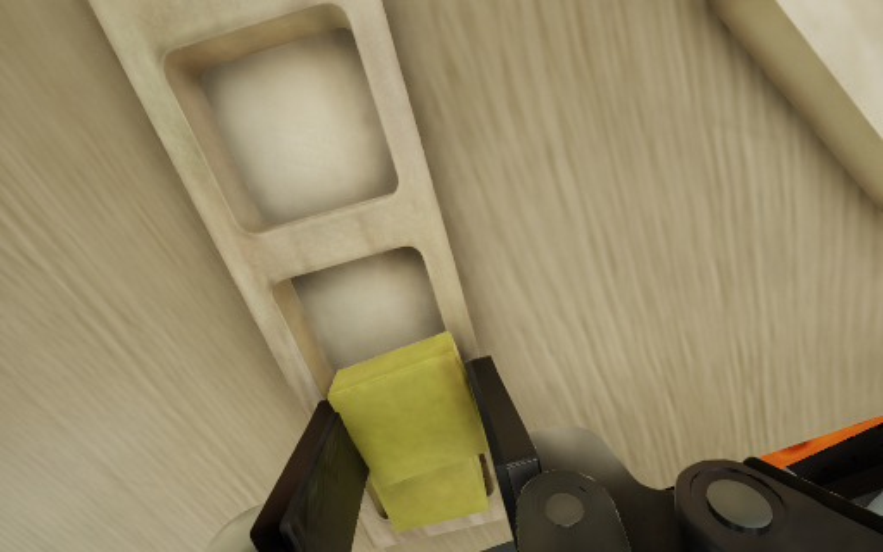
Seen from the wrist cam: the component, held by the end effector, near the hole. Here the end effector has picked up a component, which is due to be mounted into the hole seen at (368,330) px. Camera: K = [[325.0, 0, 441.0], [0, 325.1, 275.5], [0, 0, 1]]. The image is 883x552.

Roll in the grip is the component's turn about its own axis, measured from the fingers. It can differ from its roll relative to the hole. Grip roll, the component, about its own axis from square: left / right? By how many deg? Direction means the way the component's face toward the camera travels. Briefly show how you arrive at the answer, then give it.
Across its leading end, its midline runs from [361, 414] to [468, 377]
Square in the fingers, that would run from [359, 410] to [470, 381]
So it's rolled about 5° left
Answer: left, 5°
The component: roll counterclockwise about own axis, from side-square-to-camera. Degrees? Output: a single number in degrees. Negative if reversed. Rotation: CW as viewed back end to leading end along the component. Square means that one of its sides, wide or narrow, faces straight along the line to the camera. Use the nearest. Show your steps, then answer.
Across its leading end, its midline runs from [361, 414] to [468, 377]
Square to the camera, that would run from [355, 397] to [471, 395]
So it's rolled about 22° counterclockwise
Answer: +22
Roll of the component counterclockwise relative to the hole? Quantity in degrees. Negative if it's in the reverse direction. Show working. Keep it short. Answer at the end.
Across its leading end, its midline runs from [361, 414] to [468, 377]
Matched to the hole, that would run from [359, 411] to [470, 380]
So it's rolled about 5° counterclockwise
Answer: +5
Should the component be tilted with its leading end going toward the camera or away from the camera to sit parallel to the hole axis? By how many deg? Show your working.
Leading end at [414, 396]
10 mm back along its center line: [414, 423]
If it were straight, that would be at [413, 423]
The difference has a component of 0.2 px toward the camera
At about 3.33 px/mm, that's 0.2 / 3.33 = 0.1 mm
Its back end leans asin(0.1 / 10) = 1° that way, so its leading end points away from the camera
Answer: toward, 1°
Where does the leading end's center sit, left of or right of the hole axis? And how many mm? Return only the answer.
right, 15.1 mm
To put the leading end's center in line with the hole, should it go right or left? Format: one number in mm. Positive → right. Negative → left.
-15.1
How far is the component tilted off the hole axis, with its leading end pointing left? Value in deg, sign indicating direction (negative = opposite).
+1
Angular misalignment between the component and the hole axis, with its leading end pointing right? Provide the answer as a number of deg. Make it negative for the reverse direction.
-1
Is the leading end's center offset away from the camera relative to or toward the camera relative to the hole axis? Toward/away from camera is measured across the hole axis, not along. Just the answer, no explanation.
away
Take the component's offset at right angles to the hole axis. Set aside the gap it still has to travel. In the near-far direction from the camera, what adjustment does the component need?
Move it nearer the camera.
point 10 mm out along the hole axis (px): [361, 350]
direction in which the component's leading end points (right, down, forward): [-0.07, -0.32, 0.94]
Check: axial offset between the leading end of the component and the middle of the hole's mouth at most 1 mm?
no
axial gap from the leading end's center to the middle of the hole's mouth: 4.2 mm
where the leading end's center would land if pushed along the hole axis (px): [414, 386]
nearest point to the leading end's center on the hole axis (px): [365, 338]
